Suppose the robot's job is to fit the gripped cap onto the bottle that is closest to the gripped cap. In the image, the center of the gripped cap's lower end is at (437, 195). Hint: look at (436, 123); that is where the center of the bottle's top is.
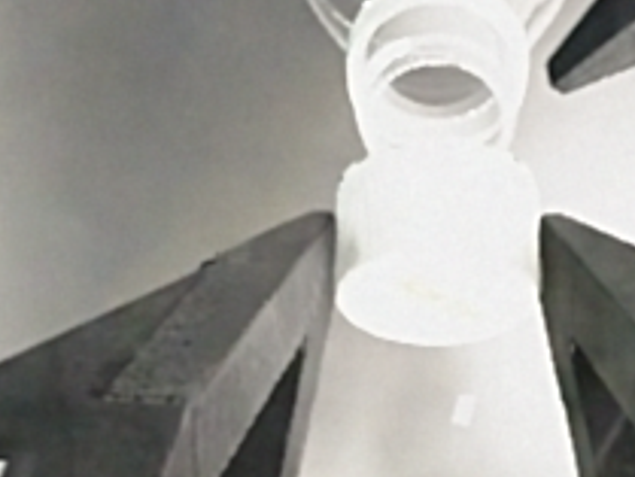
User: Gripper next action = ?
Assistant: Tilt the gripped cap's tail end 23.3 deg towards the camera, pivoting on its leading end. Shift the gripped cap 4 mm towards the camera. Then slide it straight on.
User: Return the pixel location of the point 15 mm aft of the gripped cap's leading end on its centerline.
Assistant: (437, 281)
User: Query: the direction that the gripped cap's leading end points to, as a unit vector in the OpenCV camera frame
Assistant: [0.00, -0.87, 0.49]
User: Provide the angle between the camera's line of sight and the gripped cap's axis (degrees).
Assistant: 57.1 deg
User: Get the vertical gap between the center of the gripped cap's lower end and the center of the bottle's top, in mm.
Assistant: 15 mm
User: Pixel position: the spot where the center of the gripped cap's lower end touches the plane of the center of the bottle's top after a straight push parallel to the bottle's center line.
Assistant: (437, 143)
